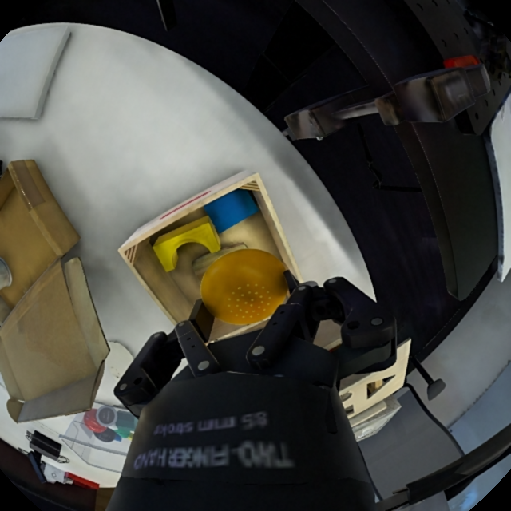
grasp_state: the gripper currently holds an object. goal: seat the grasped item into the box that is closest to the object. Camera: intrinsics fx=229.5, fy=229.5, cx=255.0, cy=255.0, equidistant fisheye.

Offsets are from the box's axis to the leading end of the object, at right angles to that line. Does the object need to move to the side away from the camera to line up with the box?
No

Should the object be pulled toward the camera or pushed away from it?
pulled

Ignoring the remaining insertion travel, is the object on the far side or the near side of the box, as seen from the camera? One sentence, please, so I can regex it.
It is on the far side.

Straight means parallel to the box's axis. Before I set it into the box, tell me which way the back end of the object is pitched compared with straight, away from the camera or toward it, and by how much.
Away from the camera by 6°

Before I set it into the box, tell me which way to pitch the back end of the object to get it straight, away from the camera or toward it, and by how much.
Toward the camera by 6°

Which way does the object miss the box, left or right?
right

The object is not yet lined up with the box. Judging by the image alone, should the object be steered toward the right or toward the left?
Toward the left

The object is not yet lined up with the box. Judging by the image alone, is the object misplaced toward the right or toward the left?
Toward the right
